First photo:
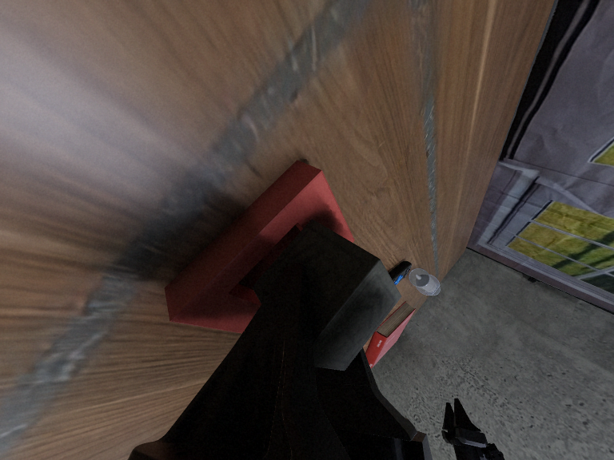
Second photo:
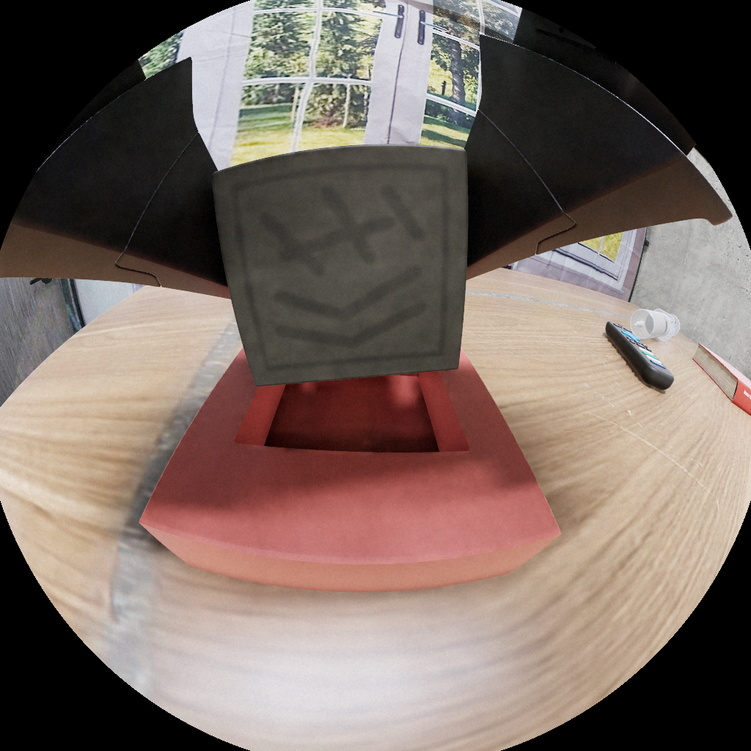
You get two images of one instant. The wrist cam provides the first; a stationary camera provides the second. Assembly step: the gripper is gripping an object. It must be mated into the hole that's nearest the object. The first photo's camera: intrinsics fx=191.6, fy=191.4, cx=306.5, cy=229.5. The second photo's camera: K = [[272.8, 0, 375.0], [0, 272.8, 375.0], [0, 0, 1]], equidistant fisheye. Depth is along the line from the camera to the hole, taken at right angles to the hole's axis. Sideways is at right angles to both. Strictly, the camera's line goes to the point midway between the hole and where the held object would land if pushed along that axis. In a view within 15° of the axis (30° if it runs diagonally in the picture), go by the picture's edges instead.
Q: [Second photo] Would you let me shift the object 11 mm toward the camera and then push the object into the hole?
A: No. Tilt the object's tail end 7 deg right, pivoting on its leading end. Roll it 2 deg clockwise, as seen from its tail end. Then make that move, and push it straight in.
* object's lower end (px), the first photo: (304, 268)
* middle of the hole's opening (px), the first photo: (286, 272)
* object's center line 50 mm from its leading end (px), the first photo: (357, 320)
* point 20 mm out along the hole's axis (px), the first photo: (302, 291)
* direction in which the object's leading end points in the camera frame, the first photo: [-0.56, -0.38, 0.74]
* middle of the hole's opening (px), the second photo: (354, 376)
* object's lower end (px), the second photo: (354, 334)
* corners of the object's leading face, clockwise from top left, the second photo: (293, 314), (414, 304), (459, 370), (254, 388)
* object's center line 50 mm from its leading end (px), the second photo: (341, 177)
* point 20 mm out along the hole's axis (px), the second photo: (356, 316)
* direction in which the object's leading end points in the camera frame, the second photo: [0.05, 0.85, 0.53]
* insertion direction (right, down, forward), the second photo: [-0.08, 0.83, 0.55]
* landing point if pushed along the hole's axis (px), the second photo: (353, 358)
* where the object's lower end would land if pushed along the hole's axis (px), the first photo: (296, 261)
